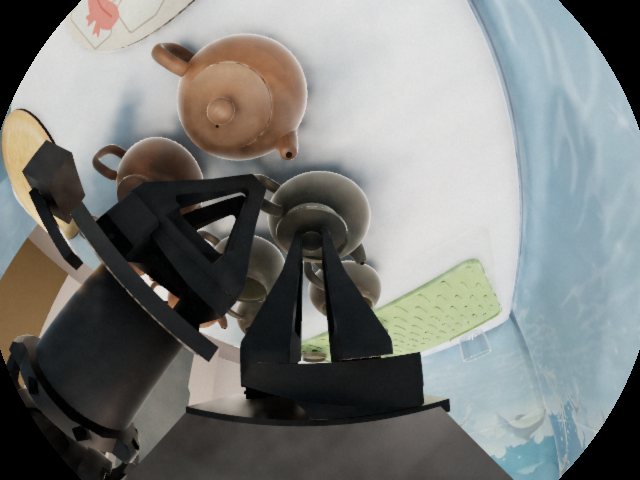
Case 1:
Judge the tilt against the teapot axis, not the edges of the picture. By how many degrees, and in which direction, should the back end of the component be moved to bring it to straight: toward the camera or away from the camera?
5°, toward the camera

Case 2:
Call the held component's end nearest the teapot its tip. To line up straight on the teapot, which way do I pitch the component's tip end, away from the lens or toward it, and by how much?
Away from the lens, 5°

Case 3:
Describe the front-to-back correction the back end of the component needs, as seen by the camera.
Leaning toward the camera

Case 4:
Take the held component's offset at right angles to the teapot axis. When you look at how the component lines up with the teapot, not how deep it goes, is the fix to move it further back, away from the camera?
Yes

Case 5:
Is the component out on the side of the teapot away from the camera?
No

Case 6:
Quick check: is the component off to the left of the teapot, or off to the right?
It's off to the left.

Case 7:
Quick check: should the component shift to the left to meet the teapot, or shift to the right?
It should shift to the right.

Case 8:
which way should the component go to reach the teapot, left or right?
right
